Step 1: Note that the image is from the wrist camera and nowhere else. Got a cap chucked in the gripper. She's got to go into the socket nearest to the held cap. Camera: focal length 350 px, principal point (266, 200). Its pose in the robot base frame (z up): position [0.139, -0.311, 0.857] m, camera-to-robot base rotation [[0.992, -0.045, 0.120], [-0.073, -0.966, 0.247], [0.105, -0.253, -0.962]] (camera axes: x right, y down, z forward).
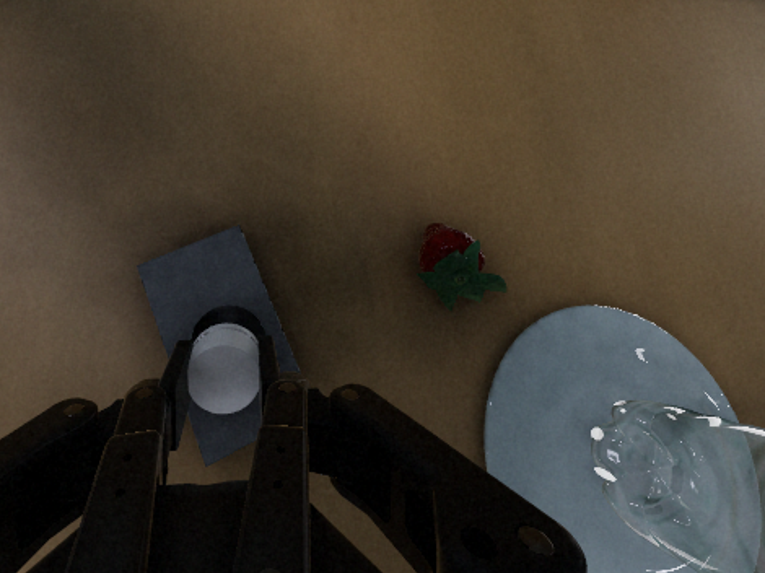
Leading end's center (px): (226, 356)
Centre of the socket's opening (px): (228, 346)
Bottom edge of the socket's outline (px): (227, 390)
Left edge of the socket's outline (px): (188, 347)
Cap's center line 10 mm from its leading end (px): (224, 370)
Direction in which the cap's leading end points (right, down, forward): [-0.05, -0.11, 0.99]
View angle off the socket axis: 8 deg
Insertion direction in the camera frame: [-0.11, 0.25, 0.96]

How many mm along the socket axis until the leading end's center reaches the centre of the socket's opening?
Unclear from nearly end-on: about 0 to 10 mm. A look from the side would help.
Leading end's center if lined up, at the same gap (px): (228, 348)
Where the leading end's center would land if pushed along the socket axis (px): (226, 354)

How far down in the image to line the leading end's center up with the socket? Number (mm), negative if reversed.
-3

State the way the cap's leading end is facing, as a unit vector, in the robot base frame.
[0.07, 0.35, -0.93]

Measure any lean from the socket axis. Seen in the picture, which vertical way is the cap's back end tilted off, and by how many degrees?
Down, 21°

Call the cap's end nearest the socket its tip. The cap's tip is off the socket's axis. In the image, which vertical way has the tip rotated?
Up

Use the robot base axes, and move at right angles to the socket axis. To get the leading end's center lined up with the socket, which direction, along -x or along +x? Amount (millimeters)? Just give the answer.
1 mm +x

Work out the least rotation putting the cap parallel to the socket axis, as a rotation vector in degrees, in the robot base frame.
[-21, 4, 0]

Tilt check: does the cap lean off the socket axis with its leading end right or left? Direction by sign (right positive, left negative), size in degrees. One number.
3
